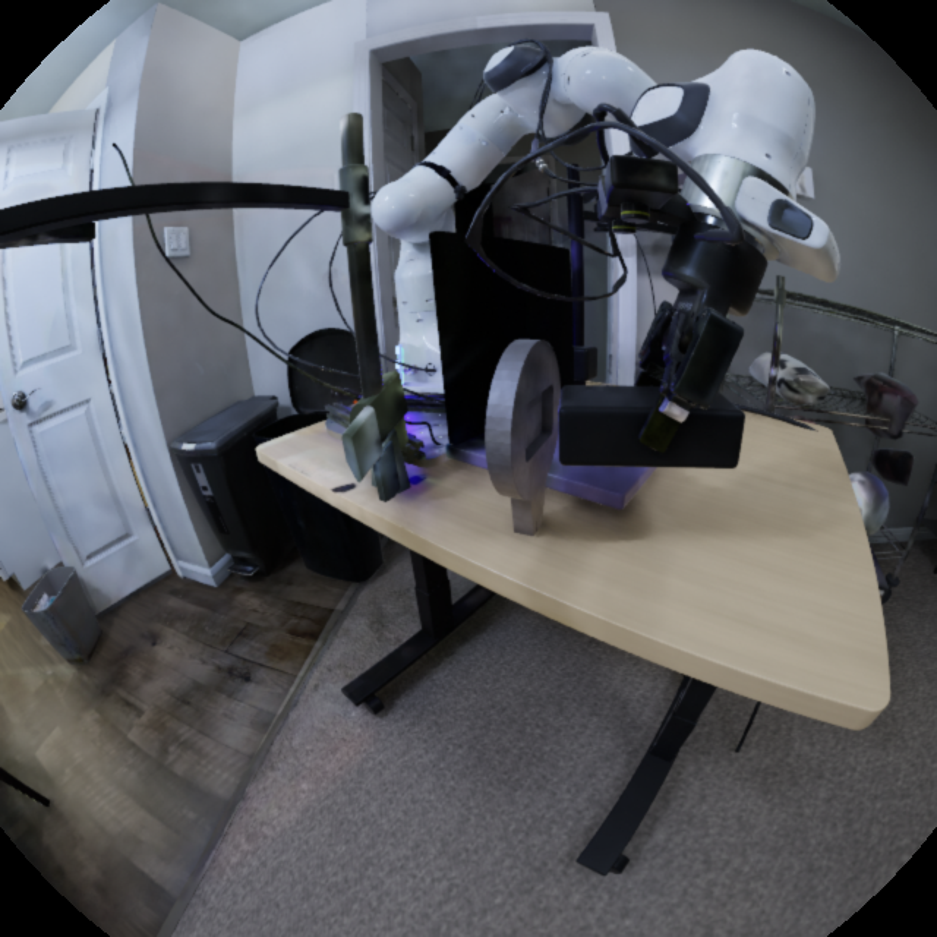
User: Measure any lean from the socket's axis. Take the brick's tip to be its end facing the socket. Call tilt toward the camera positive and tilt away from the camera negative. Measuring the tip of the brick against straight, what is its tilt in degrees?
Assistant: +11°
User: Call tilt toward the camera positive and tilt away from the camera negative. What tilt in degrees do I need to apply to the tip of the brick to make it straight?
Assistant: -11°
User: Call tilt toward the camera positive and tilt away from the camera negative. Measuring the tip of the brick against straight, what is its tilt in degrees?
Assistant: +11°
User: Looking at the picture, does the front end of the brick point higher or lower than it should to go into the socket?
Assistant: lower
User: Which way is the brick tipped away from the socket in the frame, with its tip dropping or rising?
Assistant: dropping
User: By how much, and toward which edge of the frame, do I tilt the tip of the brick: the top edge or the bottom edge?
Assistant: 6° toward the top edge
